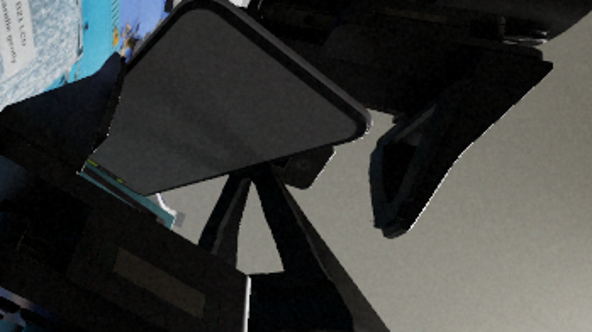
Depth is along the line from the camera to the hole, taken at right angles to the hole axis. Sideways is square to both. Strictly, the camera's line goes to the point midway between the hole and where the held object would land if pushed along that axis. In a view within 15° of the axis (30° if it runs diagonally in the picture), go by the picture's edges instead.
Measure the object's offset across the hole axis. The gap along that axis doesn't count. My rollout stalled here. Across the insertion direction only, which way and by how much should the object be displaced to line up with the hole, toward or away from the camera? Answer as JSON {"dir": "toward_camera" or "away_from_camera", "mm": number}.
{"dir": "away_from_camera", "mm": 2.4}
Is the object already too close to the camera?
Yes
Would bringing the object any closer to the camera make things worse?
Yes
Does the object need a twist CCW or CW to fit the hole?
It needs a 2° twist CW.
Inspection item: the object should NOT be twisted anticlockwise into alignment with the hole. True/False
True
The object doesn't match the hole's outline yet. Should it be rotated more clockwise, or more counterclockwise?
It should be rotated more clockwise.
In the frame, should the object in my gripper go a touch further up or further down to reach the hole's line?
down
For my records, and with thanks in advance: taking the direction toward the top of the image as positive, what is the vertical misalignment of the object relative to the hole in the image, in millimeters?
+16.5 mm
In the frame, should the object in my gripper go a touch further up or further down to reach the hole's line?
down
